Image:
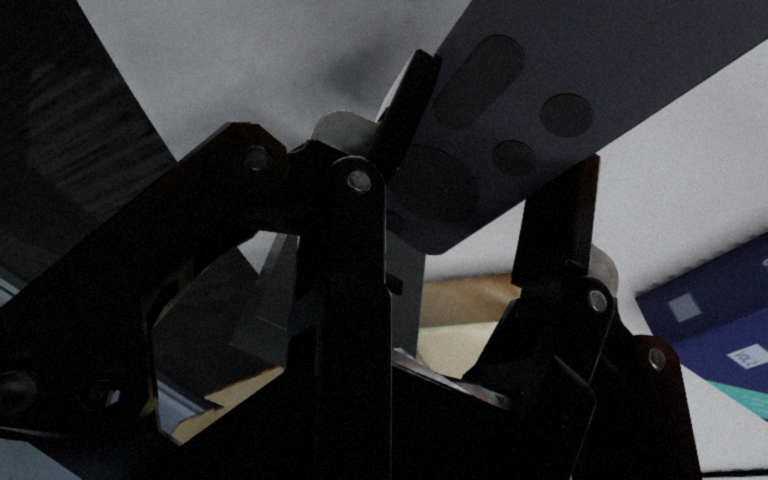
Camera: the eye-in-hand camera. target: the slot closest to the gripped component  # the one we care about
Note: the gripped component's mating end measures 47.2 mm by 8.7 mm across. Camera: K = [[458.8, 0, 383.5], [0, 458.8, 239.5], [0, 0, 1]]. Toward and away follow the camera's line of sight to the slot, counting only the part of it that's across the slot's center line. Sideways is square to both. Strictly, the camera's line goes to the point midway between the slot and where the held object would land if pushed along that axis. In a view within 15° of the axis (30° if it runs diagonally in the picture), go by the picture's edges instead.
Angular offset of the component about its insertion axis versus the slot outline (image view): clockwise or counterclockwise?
clockwise
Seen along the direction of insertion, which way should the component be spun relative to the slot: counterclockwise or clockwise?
It should be spun counterclockwise.
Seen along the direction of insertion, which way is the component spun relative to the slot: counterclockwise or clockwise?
It's spun clockwise.
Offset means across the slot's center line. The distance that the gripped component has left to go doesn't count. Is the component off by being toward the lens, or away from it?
Toward the lens, 4.5 mm.
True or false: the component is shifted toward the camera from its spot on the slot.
True
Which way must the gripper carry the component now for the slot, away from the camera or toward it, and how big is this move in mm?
Away from the camera, 4.5 mm.
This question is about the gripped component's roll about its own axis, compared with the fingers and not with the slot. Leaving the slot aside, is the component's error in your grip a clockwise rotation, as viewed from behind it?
Yes
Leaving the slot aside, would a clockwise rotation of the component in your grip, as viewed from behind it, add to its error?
Yes
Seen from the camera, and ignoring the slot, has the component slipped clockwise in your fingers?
Yes
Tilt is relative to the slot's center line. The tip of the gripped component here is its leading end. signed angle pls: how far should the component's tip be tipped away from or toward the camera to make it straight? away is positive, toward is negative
-17°
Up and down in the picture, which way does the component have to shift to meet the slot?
Down
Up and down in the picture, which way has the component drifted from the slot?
Up
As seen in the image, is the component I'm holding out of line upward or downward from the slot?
upward
